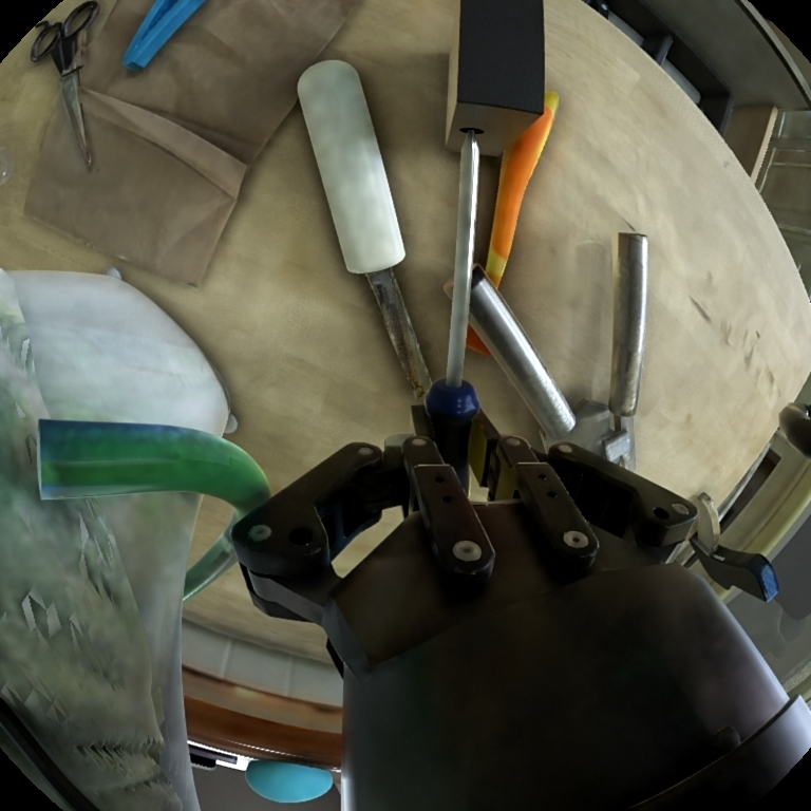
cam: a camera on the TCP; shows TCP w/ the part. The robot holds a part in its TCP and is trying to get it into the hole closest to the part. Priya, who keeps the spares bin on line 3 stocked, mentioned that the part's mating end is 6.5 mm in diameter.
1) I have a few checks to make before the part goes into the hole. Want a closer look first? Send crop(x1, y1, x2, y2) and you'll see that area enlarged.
crop(400, 70, 550, 220)
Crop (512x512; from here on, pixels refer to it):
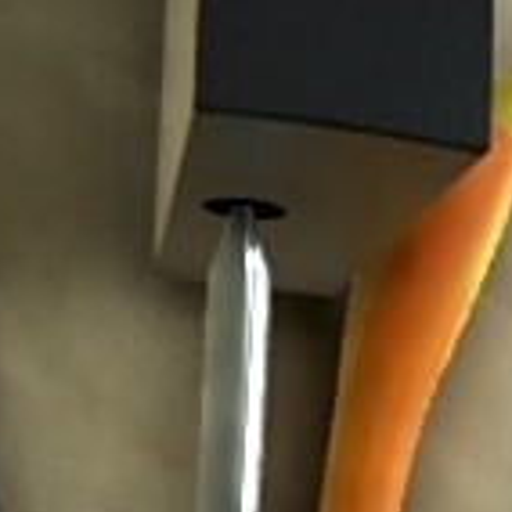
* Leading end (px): (242, 207)
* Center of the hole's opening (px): (244, 209)
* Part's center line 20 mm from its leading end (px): (235, 382)
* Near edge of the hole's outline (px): (245, 198)
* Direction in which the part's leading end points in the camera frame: [0.03, -0.88, -0.47]
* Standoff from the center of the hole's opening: 2.5 mm
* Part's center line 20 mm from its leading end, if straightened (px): (232, 382)
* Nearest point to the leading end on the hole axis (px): (243, 229)
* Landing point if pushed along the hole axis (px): (243, 186)
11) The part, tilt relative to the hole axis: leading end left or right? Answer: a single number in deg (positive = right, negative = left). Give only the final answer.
-1
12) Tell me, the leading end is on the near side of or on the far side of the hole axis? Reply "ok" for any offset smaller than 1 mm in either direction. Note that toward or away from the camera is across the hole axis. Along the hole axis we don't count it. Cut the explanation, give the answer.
Near side
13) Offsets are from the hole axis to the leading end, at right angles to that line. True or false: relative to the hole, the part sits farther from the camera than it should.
False
